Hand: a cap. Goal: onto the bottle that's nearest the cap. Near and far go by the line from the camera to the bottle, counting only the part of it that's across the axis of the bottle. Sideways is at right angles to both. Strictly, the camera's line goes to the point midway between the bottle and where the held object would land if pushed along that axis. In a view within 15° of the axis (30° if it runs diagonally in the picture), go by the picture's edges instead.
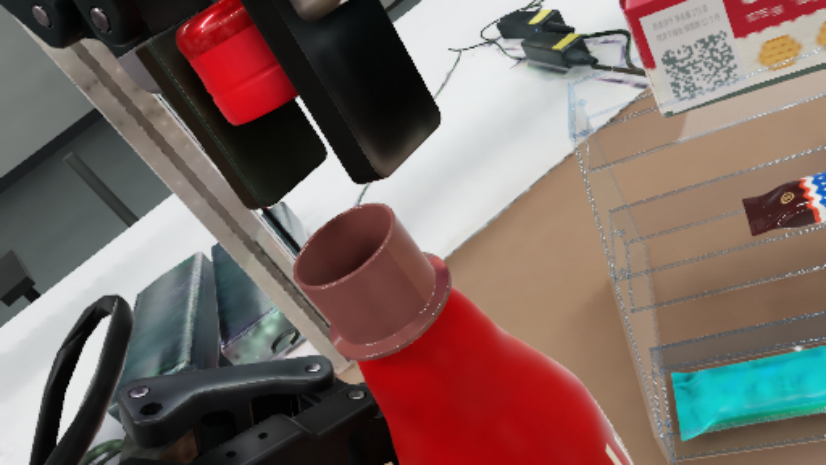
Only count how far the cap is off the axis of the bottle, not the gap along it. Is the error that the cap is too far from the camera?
Yes

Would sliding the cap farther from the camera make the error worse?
Yes

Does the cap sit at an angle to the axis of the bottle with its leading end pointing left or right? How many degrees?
left, 3°

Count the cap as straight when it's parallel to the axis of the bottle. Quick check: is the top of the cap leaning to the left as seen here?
No.

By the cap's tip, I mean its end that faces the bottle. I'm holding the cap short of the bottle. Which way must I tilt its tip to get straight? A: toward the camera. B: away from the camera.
B

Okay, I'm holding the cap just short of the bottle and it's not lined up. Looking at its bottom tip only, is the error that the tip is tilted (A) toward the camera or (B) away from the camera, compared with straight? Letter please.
A

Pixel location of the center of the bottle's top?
(342, 243)

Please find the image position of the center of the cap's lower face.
(294, 84)

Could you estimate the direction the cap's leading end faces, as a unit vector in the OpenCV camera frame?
[0.49, 0.79, 0.38]

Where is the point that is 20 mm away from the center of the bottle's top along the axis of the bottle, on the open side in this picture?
(283, 166)

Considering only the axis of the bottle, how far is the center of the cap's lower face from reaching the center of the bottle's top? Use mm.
28 mm

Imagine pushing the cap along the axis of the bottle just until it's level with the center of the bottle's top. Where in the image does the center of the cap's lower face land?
(370, 192)

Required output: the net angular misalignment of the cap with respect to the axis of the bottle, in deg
9°
